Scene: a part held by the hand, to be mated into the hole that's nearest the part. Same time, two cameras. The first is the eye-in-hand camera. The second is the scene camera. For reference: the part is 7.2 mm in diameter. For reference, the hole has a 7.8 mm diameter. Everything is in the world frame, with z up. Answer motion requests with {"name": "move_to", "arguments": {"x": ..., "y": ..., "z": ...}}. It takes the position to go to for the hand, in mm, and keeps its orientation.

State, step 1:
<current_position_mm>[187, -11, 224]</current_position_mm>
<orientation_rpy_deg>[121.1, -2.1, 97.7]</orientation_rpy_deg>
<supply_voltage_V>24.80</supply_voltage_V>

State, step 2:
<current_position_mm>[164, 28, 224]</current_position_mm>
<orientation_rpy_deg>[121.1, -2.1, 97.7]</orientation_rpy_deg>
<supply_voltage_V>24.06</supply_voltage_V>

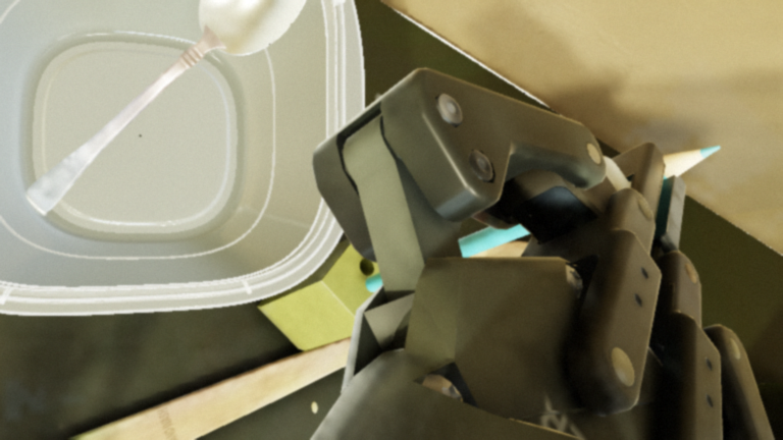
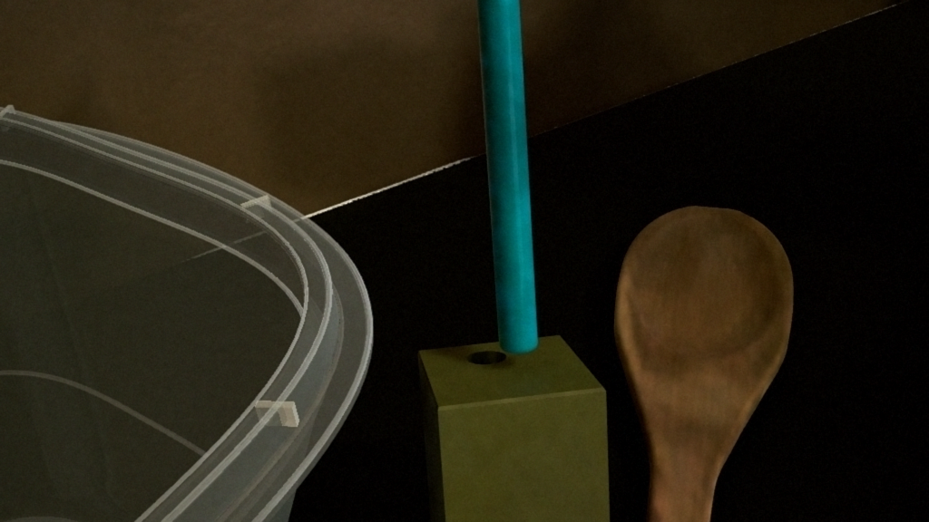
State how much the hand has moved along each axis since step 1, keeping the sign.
[-23, 39, 0]
